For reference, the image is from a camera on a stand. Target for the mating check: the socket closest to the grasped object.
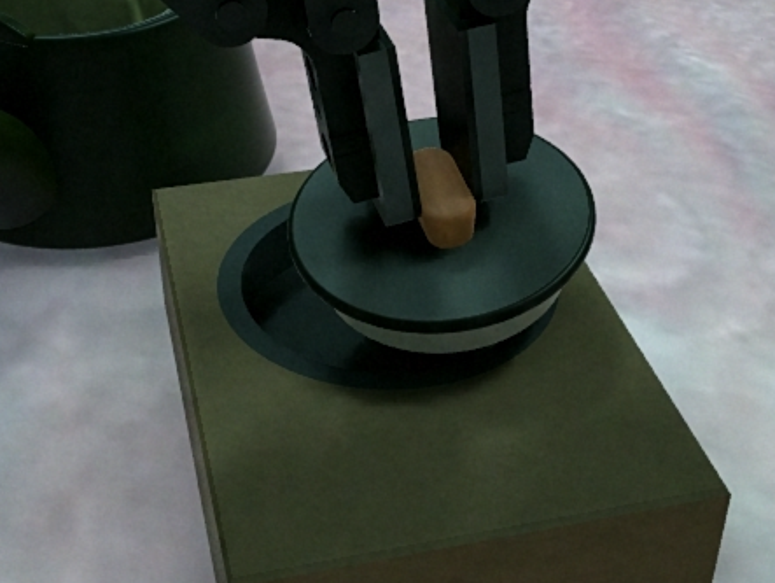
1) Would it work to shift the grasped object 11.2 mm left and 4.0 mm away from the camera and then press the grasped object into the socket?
Not yet. Tilt the grasped object's upper end 5° right and 9° away from the camera, pivoting on its bottom. Then make that move, and guide it straight in.
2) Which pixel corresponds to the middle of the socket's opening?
(388, 276)
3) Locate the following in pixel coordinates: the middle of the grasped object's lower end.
(444, 262)
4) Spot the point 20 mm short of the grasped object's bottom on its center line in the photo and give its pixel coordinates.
(437, 186)
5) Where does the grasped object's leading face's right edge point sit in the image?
(568, 256)
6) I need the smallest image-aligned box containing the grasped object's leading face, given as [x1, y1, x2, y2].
[321, 180, 568, 354]
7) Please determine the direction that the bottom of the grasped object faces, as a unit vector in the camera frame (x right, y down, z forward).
[0.09, 0.72, 0.69]
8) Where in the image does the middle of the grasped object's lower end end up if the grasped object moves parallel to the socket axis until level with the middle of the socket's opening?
(443, 289)
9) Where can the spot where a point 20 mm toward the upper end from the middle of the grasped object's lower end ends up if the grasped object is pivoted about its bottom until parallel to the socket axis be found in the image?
(447, 176)
